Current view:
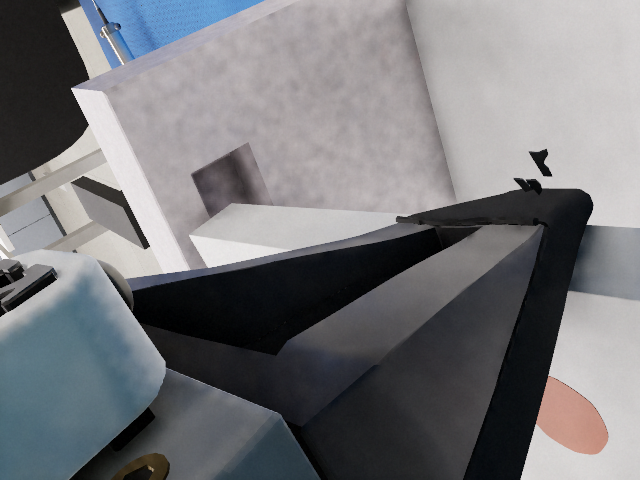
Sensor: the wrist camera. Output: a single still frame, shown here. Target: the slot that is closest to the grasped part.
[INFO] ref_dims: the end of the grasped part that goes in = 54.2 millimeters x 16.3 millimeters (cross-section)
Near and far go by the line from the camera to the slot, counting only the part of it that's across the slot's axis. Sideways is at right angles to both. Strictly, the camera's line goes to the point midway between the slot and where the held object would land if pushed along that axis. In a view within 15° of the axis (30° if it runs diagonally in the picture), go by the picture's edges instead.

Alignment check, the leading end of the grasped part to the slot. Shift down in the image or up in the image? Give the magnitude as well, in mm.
Up, 14.3 mm
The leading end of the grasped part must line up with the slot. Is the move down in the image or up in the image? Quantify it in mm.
Up, 14.3 mm
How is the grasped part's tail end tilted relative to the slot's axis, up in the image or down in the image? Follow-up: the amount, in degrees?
Up, 8°
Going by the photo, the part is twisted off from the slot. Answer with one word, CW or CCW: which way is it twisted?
CCW
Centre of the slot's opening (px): (255, 242)
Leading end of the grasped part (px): (253, 294)
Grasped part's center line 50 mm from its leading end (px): (363, 322)
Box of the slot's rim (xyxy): [190, 141, 311, 335]
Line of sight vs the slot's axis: 32°
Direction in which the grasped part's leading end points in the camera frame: [-0.60, -0.07, 0.79]
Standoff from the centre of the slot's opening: 7.6 mm
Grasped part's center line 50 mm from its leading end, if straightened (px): (356, 349)
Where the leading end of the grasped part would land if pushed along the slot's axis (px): (241, 287)
